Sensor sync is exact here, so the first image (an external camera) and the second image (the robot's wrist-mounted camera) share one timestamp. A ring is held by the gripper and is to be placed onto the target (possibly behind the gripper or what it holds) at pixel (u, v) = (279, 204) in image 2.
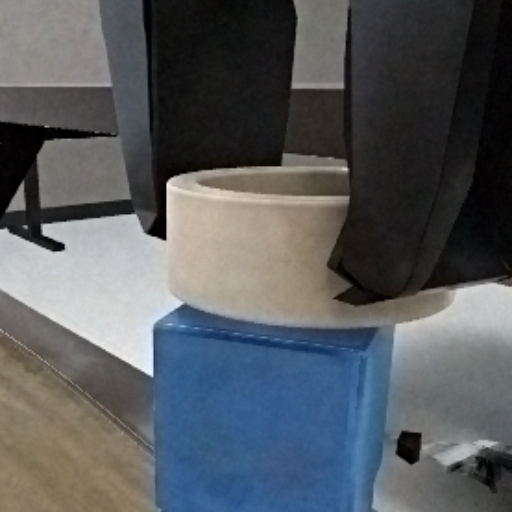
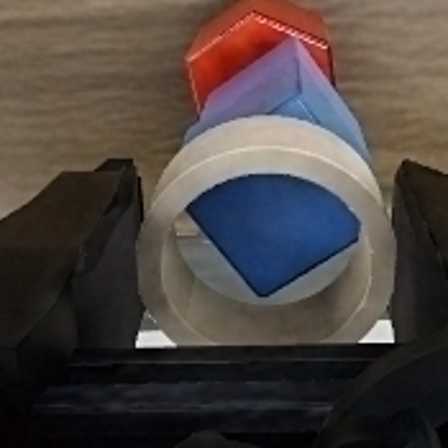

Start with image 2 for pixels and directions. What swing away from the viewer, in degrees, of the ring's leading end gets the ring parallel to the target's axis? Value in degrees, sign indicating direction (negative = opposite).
+1
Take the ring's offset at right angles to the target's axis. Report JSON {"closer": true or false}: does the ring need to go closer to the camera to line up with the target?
{"closer": true}
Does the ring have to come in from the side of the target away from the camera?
Yes
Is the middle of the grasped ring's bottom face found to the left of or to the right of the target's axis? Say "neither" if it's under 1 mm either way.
left
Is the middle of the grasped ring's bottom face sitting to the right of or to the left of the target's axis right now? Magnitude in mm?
2 mm left
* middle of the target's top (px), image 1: (283, 305)
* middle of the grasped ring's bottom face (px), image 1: (306, 286)
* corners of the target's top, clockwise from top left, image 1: (148, 322), (224, 272), (401, 290), (366, 352)
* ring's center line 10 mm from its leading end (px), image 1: (310, 218)
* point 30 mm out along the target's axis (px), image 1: (293, 91)
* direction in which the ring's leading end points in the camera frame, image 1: [0.00, 0.95, 0.32]
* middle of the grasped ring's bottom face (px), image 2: (268, 225)
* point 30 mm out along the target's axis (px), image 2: (278, 297)
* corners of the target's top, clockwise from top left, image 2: (160, 185), (299, 91), (394, 222), (260, 305)
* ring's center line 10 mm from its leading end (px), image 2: (267, 253)
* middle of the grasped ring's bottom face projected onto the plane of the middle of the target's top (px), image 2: (268, 217)
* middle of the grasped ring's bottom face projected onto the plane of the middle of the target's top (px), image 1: (305, 305)
